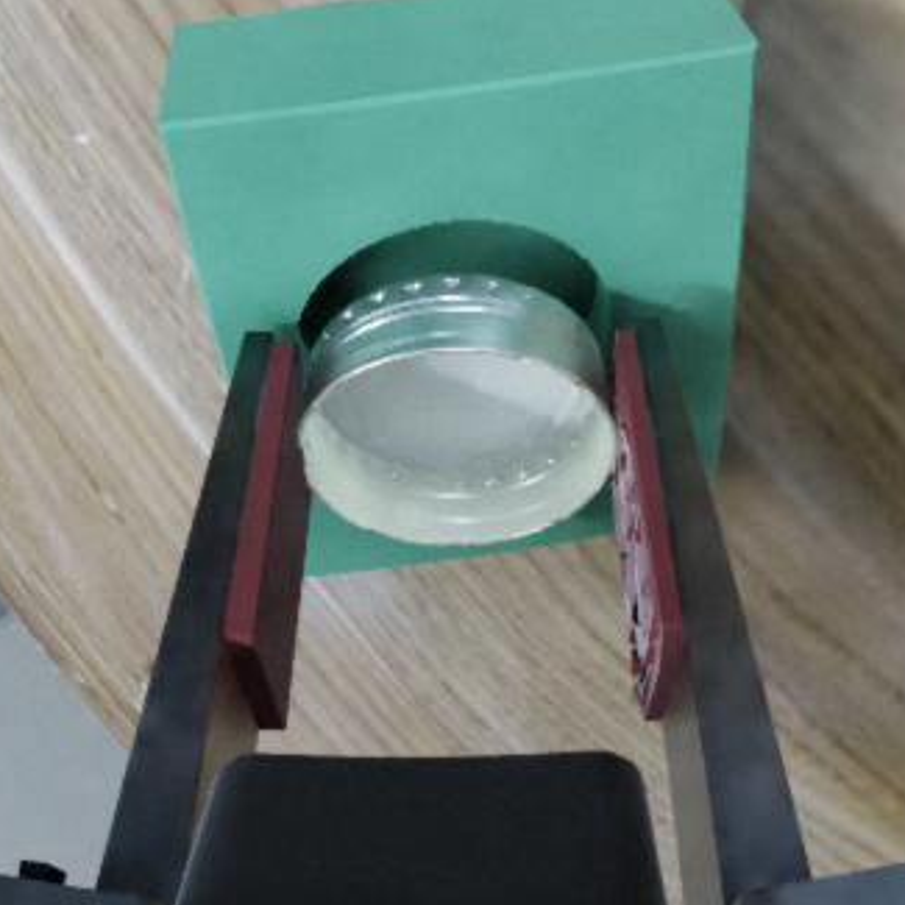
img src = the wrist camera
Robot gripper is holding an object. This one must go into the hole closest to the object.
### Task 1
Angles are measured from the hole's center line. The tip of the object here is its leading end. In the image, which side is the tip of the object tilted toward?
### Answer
Right
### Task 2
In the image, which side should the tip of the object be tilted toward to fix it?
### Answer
Left
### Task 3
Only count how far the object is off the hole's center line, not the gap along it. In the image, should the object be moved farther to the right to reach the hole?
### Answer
Yes
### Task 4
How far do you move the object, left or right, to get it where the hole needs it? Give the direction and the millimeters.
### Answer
0.7 mm right
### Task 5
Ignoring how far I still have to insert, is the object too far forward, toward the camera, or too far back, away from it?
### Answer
It's too far back.
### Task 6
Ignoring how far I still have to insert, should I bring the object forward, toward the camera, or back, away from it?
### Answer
I should bring it forward.
